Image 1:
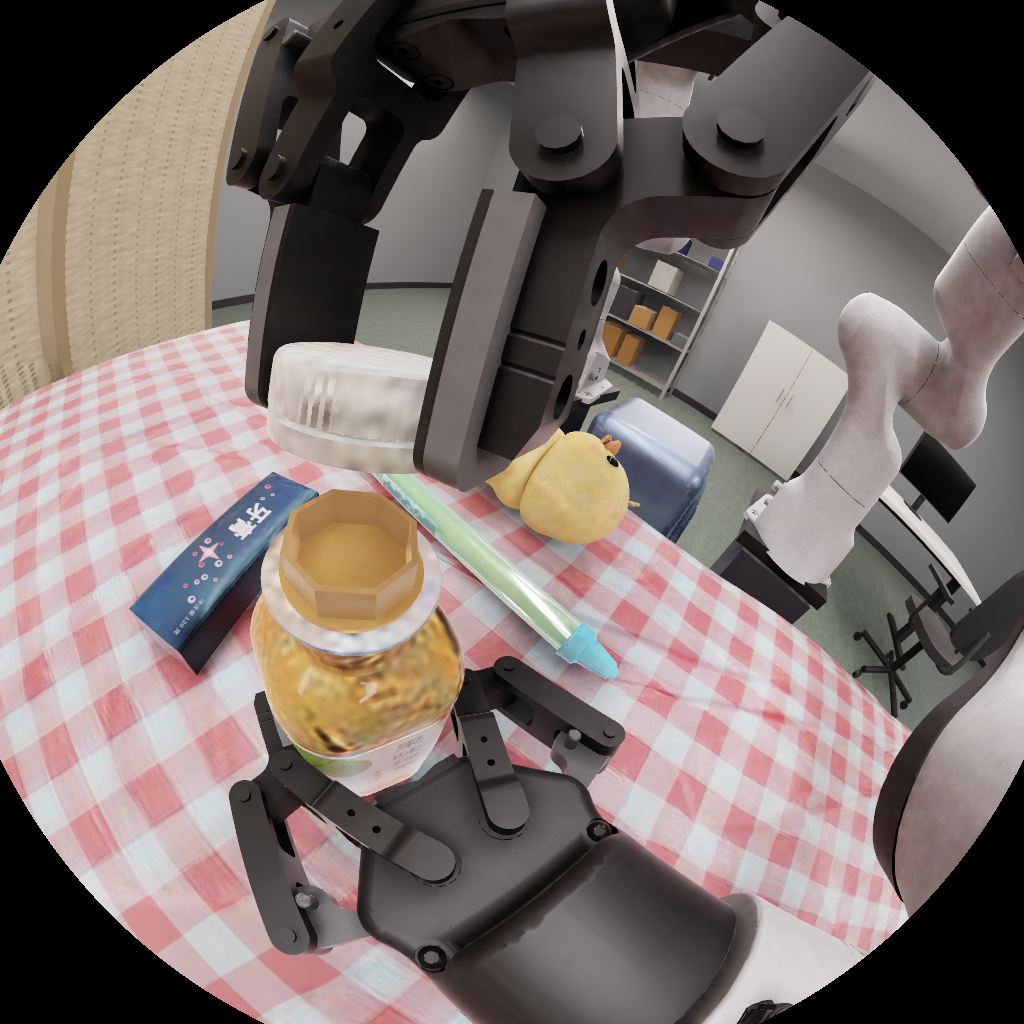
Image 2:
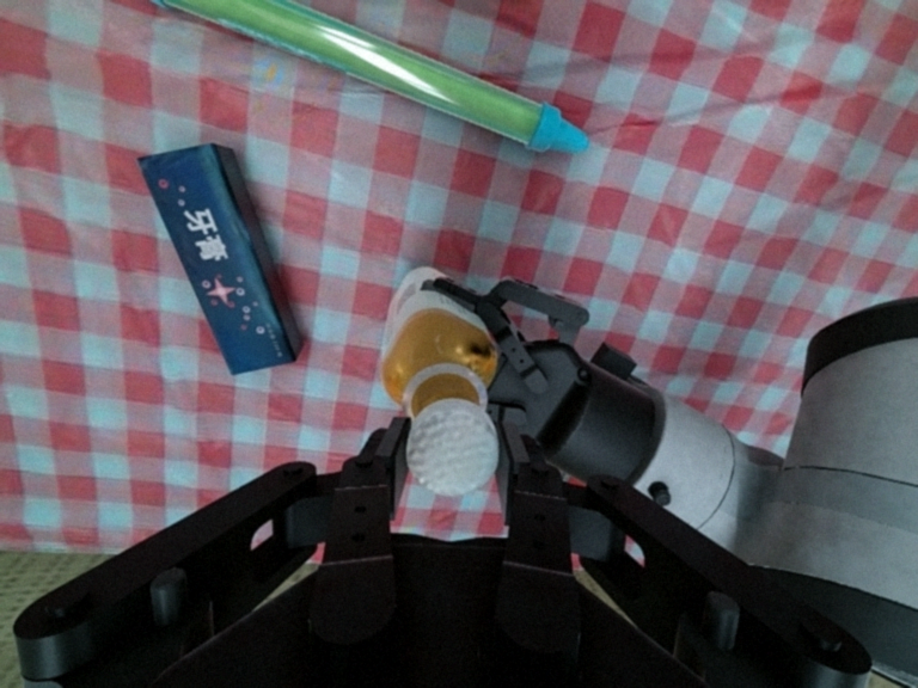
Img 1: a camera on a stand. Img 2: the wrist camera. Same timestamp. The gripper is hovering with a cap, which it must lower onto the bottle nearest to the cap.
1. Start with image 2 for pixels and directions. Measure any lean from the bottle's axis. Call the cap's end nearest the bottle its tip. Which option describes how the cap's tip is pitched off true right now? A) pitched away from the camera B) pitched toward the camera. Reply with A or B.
A
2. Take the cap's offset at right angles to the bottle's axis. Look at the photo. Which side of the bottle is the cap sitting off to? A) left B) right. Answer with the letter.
B
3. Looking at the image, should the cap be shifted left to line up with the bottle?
Yes
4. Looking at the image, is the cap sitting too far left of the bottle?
No
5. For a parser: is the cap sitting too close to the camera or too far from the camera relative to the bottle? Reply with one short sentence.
It is too close to the camera.
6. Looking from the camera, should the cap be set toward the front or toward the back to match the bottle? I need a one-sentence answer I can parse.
It should be set toward the back.
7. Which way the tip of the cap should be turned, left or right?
It should be turned to the left.
